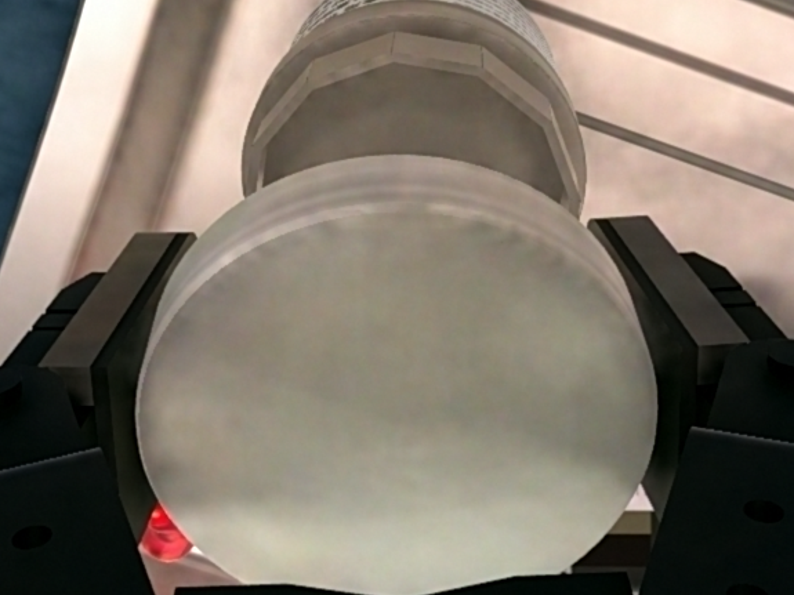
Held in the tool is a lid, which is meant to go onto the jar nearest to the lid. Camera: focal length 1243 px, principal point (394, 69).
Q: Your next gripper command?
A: Tilt the lid's tail end 5 degrees to the left and 5 degrees nearer to the camera, pivoting on its leading end. Then push it straight on.
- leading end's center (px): (395, 367)
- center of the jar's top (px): (409, 213)
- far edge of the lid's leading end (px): (376, 549)
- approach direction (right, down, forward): [0.05, -0.33, 0.94]
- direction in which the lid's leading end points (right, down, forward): [-0.02, -0.41, 0.91]
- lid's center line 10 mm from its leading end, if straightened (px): (390, 422)
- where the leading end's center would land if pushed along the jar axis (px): (410, 213)
